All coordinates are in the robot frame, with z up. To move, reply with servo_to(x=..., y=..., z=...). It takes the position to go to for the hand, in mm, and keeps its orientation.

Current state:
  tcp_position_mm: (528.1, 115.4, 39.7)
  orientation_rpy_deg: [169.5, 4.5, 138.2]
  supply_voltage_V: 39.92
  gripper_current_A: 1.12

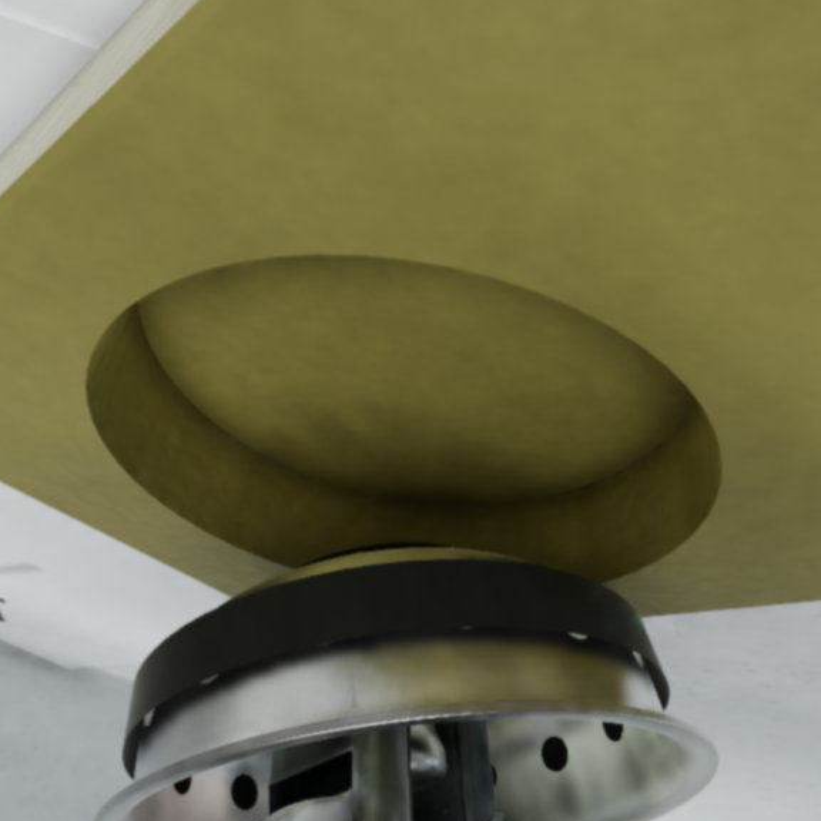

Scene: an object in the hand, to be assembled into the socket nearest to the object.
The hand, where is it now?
(528.1, 115.4, 39.7)
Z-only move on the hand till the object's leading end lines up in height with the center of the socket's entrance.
servo_to(x=528.1, y=115.4, z=32.1)
